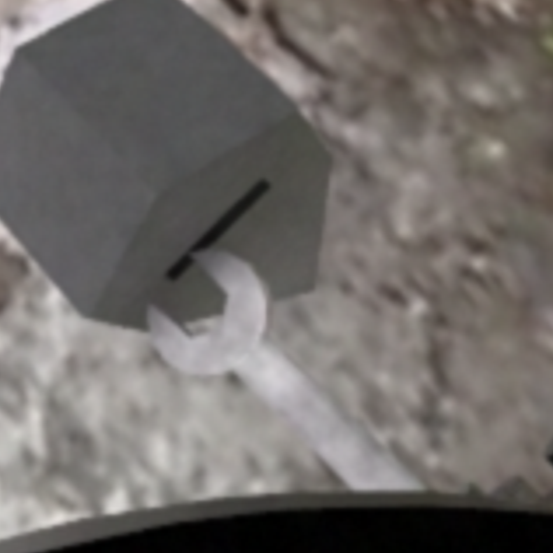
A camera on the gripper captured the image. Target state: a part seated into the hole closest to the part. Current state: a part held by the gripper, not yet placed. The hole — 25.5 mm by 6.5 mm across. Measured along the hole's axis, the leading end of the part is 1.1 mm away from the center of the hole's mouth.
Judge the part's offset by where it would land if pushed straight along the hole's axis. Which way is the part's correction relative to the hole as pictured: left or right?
Right

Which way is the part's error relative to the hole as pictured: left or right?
Left

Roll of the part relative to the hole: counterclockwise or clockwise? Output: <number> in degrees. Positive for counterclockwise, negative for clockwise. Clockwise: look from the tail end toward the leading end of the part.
+3

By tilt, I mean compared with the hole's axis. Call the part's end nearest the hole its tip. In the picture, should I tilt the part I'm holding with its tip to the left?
No

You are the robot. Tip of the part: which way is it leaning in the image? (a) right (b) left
b
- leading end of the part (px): (172, 278)
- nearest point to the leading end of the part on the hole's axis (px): (220, 235)
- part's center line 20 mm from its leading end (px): (247, 350)

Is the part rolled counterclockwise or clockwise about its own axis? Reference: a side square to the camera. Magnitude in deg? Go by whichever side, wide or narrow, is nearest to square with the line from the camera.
12° counterclockwise
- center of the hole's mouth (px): (216, 231)
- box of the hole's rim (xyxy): [160, 177, 272, 282]
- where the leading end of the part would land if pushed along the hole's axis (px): (168, 273)
